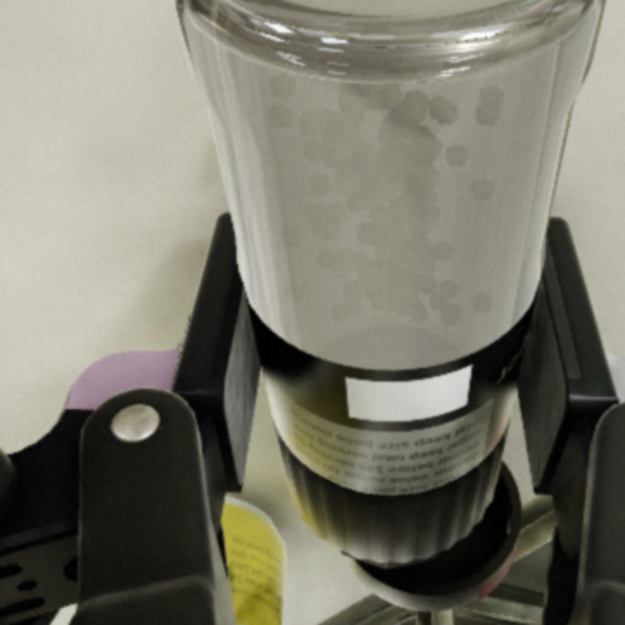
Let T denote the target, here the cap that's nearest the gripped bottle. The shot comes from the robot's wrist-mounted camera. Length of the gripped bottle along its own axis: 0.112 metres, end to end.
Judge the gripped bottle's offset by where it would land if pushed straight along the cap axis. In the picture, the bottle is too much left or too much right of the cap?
Too much left
